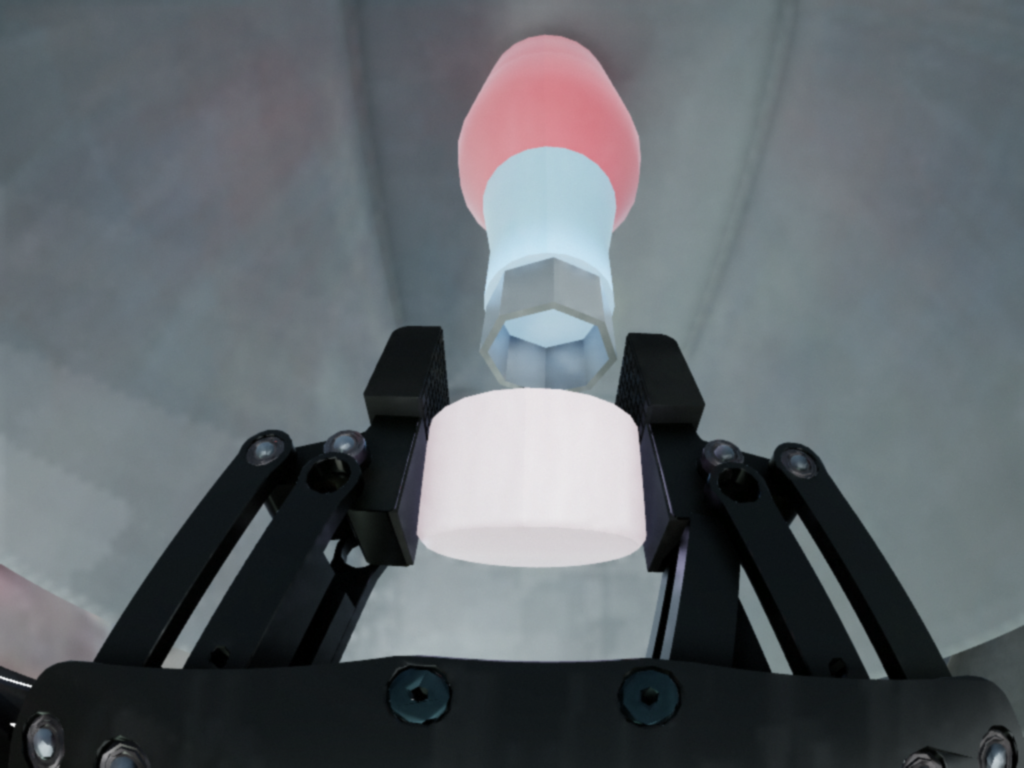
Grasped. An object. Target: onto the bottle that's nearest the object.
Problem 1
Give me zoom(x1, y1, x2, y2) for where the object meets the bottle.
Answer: zoom(420, 160, 830, 570)
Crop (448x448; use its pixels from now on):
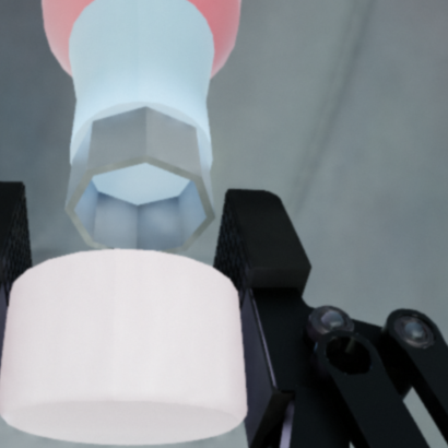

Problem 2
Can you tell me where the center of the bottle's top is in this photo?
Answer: (140, 213)

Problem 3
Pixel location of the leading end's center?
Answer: (123, 307)

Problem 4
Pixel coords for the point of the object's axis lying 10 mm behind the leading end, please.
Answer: (122, 380)

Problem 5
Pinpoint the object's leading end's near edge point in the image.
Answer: (124, 248)

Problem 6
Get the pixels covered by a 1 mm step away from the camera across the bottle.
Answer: 4.2

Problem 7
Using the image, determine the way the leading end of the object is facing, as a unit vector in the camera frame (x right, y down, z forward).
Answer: [0.03, -0.86, 0.52]

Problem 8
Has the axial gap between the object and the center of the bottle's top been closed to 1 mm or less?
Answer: No

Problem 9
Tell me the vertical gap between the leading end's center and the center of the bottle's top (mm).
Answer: 20.8 mm

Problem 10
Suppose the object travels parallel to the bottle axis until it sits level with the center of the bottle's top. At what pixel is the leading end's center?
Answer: (128, 195)

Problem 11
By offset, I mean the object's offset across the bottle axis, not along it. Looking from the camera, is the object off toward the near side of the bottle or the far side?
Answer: Near side

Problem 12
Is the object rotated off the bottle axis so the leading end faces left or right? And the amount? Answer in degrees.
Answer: Left, 1°

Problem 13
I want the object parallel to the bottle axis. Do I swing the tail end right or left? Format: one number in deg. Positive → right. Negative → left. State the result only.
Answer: -1

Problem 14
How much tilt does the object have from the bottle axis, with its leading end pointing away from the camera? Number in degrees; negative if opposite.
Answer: -9

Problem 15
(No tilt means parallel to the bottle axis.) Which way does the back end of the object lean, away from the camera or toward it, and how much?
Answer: Away from the camera, 9 degrees.
